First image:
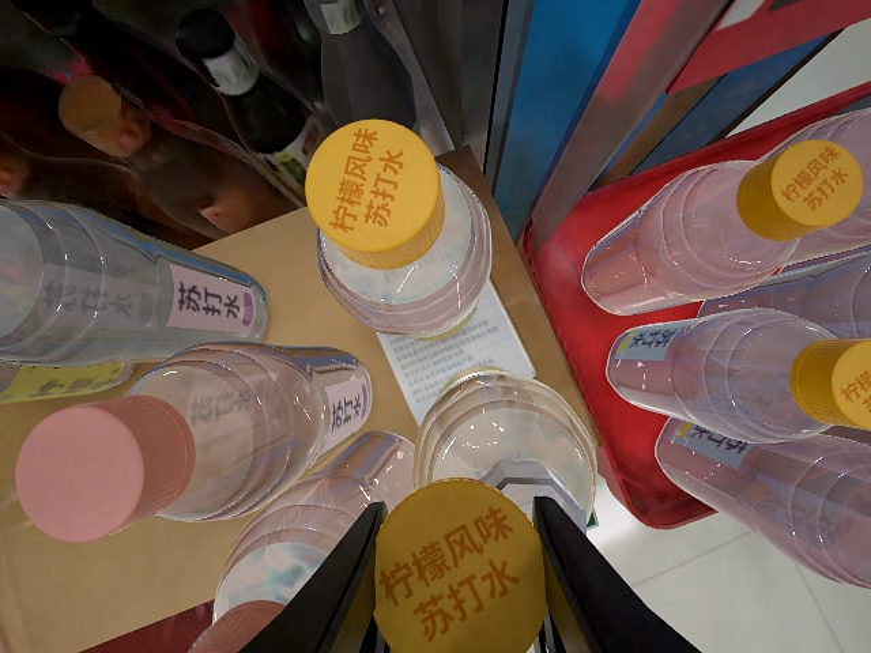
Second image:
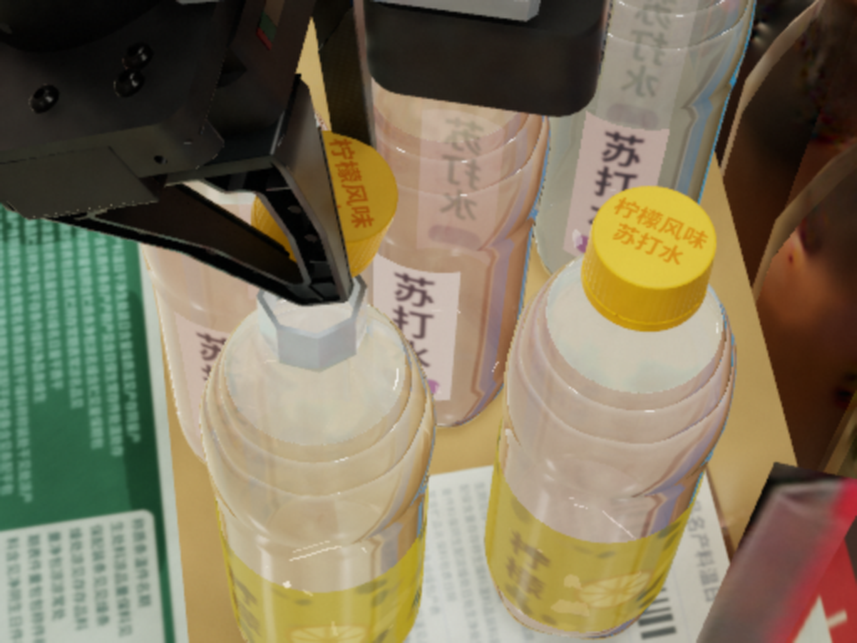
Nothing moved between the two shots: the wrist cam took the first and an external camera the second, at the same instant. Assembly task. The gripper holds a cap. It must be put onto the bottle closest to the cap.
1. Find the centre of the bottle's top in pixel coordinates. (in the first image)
(528,535)
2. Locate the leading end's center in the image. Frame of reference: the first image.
(458,559)
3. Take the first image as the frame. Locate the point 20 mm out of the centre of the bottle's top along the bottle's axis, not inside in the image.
(546,583)
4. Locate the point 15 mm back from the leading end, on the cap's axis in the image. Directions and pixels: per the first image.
(457,572)
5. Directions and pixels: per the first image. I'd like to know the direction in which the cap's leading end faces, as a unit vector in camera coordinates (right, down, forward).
[0.06, 0.33, 0.94]
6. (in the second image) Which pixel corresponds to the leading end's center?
(315,225)
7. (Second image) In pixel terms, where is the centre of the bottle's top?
(311,291)
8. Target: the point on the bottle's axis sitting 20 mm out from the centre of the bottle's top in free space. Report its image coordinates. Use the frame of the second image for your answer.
(309,243)
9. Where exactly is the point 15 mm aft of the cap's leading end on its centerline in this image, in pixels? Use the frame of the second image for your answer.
(331,193)
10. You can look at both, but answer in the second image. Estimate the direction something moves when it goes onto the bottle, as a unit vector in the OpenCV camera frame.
[-0.03, 0.52, 0.85]
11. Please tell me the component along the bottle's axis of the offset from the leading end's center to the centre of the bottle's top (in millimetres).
5 mm
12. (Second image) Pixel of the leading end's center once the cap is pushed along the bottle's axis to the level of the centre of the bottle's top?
(316,238)
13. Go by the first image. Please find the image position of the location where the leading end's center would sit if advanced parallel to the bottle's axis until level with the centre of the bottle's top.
(458,548)
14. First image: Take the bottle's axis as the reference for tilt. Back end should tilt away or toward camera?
away
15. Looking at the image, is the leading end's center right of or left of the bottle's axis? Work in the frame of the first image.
left
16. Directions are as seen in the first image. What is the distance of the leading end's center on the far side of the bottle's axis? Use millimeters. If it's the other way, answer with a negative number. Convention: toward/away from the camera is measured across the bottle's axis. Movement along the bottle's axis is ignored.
0
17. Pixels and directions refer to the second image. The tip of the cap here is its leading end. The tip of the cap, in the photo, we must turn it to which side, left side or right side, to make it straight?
right
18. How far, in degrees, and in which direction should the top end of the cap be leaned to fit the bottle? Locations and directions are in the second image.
15° to the left
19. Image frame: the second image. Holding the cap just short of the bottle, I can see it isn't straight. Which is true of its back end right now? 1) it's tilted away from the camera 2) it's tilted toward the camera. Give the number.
2
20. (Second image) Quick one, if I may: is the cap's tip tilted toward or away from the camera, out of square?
Away
